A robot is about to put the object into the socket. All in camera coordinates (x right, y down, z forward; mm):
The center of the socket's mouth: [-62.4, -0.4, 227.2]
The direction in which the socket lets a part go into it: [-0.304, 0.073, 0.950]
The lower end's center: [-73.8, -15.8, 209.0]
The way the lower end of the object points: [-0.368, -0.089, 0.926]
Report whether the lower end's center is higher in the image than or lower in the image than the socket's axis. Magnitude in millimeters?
higher, 14.0 mm
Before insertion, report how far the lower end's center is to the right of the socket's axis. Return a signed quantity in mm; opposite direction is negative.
-16.8
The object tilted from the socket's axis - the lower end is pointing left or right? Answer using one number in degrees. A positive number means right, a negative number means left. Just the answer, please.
-4
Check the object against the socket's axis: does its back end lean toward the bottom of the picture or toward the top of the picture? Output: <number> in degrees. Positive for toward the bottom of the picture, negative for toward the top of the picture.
9
